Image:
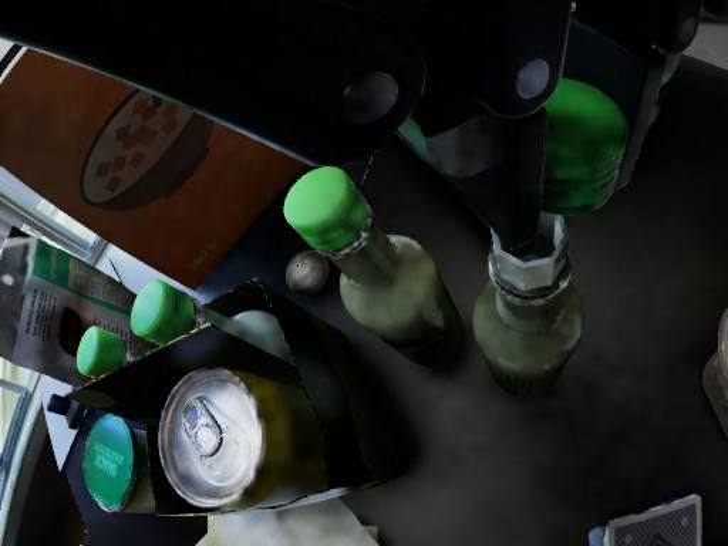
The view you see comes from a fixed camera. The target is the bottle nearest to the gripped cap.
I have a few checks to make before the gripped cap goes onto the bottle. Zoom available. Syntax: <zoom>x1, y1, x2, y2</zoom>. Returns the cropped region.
<zoom>438, 50, 728, 340</zoom>
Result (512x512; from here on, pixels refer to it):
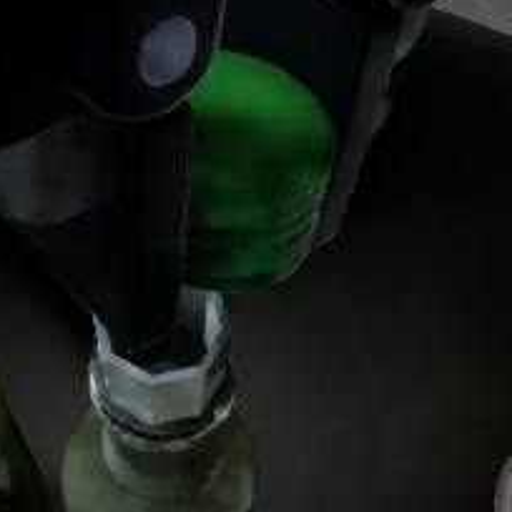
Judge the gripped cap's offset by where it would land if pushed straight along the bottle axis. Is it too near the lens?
No
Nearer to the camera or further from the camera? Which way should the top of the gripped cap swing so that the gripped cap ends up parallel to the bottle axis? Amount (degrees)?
nearer, 2.7°
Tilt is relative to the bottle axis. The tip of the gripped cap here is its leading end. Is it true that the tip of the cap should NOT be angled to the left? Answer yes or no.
yes
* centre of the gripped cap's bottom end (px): x=211, y=216
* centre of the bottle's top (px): x=161, y=320
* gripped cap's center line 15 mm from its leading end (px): x=223, y=122
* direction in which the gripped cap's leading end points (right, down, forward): [0.30, 0.46, 0.84]
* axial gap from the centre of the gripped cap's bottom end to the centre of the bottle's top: 17.0 mm
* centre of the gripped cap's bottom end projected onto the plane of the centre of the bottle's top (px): x=207, y=293
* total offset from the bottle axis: 8.4 mm
